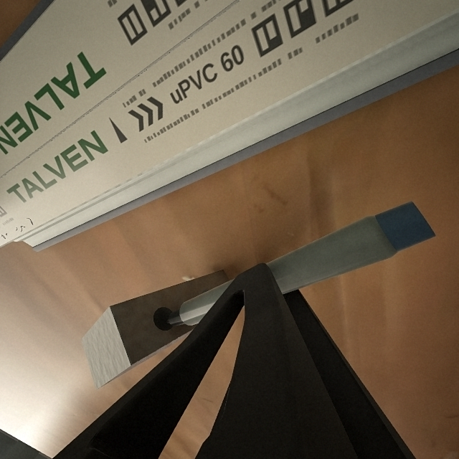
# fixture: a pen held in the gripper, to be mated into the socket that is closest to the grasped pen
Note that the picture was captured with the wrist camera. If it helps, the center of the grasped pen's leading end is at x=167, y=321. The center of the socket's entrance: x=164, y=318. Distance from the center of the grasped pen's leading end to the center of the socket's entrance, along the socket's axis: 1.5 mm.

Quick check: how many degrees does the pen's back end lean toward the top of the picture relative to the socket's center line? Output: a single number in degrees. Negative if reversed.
-8.7
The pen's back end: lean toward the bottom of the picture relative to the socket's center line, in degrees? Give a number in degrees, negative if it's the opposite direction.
8.7
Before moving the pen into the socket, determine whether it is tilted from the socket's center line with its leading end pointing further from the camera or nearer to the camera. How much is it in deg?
4.8 deg further
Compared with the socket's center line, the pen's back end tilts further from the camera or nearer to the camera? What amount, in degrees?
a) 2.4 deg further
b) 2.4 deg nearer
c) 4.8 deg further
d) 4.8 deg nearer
d
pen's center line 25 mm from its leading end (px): x=190, y=312
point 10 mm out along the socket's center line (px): x=172, y=311
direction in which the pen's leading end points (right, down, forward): [-0.68, 0.45, 0.58]
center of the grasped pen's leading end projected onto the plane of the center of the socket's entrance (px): x=166, y=322
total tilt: 9.9 deg
